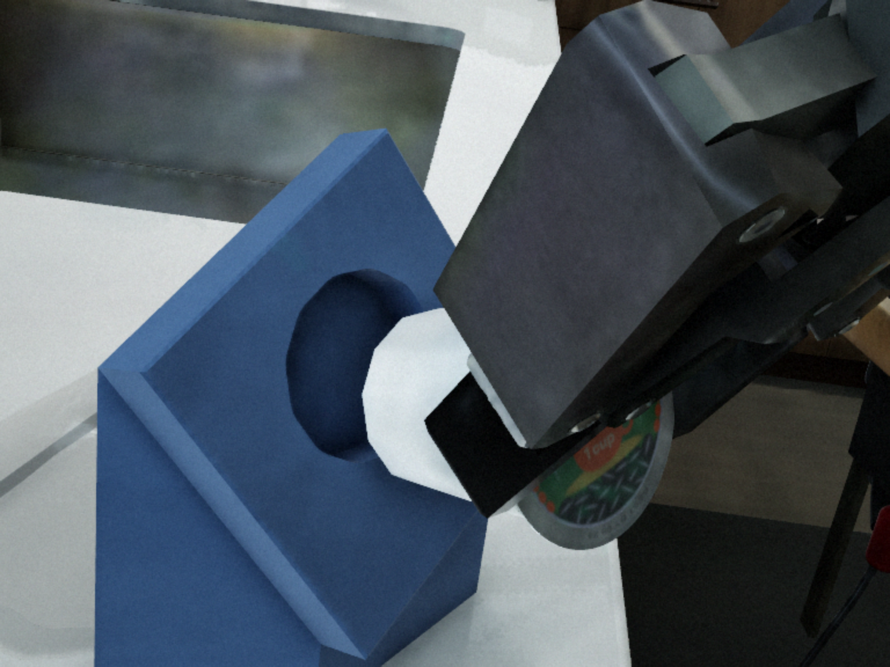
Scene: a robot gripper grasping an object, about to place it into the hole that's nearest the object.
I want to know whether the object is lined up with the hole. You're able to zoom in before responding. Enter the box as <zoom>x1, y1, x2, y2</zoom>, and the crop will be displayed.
<zoom>110, 140, 570, 600</zoom>
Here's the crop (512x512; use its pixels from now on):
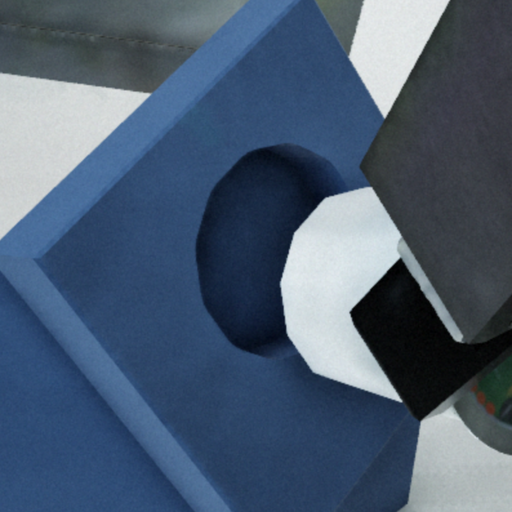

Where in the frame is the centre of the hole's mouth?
(283, 251)

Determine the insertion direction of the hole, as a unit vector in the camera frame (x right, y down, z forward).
[-0.68, -0.04, 0.73]

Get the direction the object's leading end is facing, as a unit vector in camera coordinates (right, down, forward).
[-0.69, -0.03, 0.72]

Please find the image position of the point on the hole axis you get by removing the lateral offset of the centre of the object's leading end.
(292, 252)

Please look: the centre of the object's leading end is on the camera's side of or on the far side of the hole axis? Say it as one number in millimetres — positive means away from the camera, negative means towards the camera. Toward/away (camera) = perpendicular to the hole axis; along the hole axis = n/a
15.7

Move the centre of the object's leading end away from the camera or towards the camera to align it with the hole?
towards

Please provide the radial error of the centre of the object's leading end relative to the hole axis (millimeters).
16.5 mm
